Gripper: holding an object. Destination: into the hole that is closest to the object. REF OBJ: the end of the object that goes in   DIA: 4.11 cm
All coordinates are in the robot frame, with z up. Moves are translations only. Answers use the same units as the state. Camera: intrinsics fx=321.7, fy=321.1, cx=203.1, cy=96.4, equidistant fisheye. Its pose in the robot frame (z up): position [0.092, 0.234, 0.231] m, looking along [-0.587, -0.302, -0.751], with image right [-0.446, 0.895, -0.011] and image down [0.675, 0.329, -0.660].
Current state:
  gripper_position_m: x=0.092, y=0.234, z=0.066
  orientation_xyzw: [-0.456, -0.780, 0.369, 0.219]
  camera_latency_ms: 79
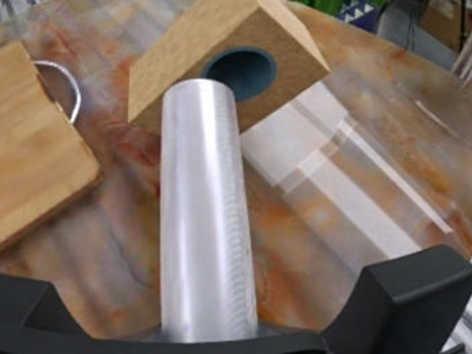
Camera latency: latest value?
79 ms

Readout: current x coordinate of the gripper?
0.092

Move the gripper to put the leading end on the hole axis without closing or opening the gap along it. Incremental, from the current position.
x=-0.015, y=0.023, z=0.000

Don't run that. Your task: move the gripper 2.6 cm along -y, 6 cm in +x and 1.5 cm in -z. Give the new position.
x=0.152, y=0.208, z=0.051
